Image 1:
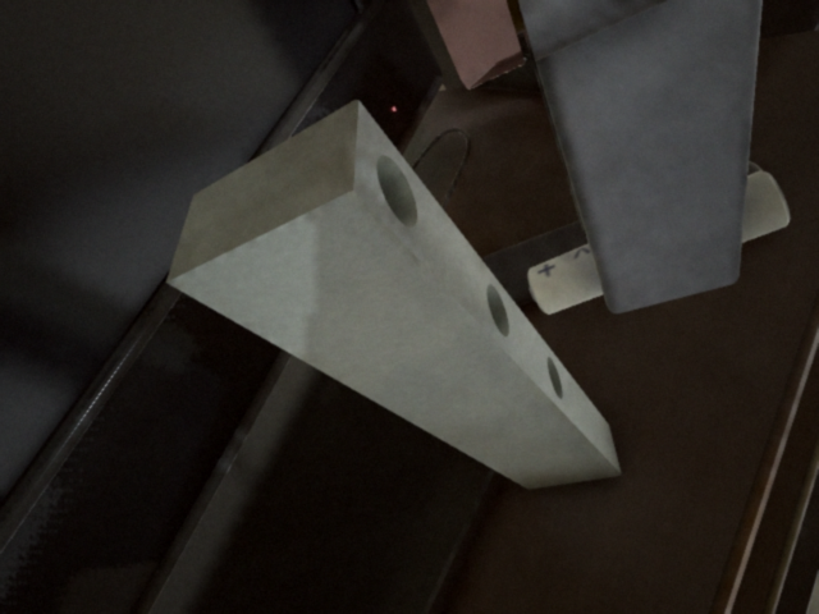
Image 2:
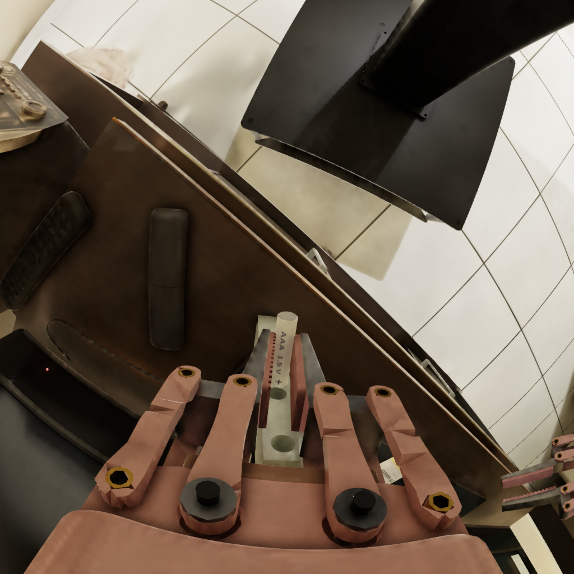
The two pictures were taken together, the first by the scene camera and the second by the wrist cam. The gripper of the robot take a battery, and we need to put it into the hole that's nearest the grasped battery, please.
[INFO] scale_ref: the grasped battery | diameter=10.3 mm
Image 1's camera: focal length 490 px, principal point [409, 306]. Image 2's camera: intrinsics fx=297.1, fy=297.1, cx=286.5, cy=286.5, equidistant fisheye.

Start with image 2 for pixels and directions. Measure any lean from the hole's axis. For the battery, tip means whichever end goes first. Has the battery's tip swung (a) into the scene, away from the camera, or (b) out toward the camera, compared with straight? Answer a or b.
a

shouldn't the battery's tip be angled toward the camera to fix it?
yes

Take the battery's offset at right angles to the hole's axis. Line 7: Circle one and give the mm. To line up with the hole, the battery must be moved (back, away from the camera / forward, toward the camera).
Back, away from the camera, 2 mm
